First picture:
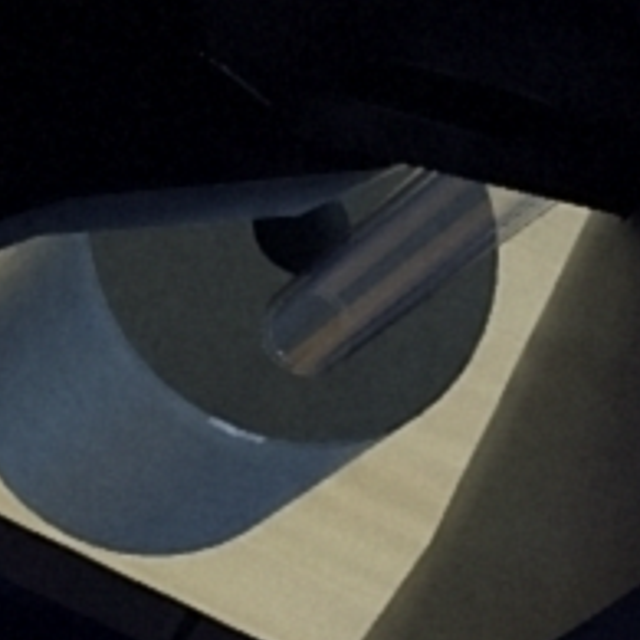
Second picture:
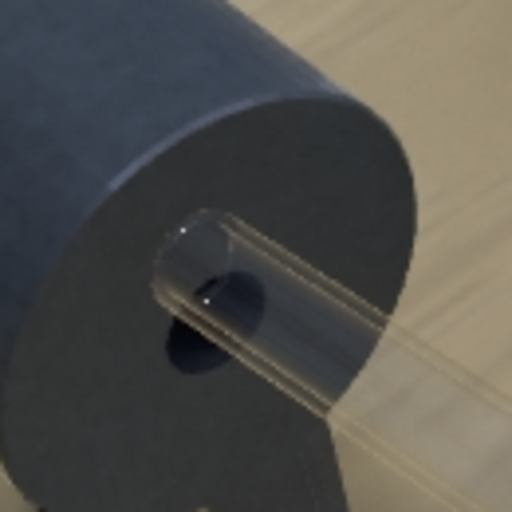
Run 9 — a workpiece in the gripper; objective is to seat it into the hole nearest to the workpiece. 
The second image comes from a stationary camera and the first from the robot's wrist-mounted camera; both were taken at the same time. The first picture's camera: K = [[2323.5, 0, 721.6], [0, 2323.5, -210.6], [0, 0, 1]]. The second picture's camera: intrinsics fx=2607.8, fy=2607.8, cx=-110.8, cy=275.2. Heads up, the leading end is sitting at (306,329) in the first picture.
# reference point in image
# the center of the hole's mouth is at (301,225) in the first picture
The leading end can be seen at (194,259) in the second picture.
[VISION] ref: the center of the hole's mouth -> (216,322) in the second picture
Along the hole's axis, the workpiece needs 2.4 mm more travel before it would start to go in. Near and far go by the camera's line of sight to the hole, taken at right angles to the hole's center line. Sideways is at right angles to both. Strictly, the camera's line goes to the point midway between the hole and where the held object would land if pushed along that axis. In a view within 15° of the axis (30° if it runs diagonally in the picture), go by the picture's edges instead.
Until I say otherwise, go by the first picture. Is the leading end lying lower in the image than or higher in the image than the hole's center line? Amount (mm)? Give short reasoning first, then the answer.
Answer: Leading end at (306,329), hole at (301,225)
Gap along the axis ≈ 2.4 mm
Pushed straight in, it lands at (297,336)
Its miss has a component of 109.8 px down in the image
Scale that way ≈ 9.3 px/mm
Offset = 109.8 / 9.3 = 11.8 mm
So: lower, 11.8 mm
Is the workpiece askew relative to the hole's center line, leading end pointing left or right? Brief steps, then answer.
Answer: Leading end at (306,329)
30 mm back along its center line: (404,250)
If it were straight, that would be at (430,228)
The difference has a component of 22.8 px left
At about 10.31 px/mm, that's 22.8 / 10.31 = 2.2 mm
Its back end leans asin(2.2 / 30) = 4° that way, so its leading end points right
So: right
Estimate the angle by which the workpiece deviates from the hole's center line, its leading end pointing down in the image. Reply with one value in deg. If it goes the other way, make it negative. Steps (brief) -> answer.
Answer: Leading end at (306,329)
30 mm back along its center line: (404,250)
If it were straight, that would be at (430,228)
The difference has a component of 25.5 px down in the image
At about 10.38 px/mm, that's 25.5 / 10.38 = 2.5 mm
Its back end leans asin(2.5 / 30) = 5° that way, so its leading end points up in the image
So: -5
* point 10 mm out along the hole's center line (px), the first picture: (338,192)
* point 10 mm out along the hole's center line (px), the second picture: (286,385)
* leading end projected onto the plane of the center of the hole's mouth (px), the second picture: (178,244)
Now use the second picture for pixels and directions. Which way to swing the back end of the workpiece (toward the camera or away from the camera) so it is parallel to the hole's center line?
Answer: away
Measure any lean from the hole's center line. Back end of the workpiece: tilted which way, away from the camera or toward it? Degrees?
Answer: Toward the camera, 3°
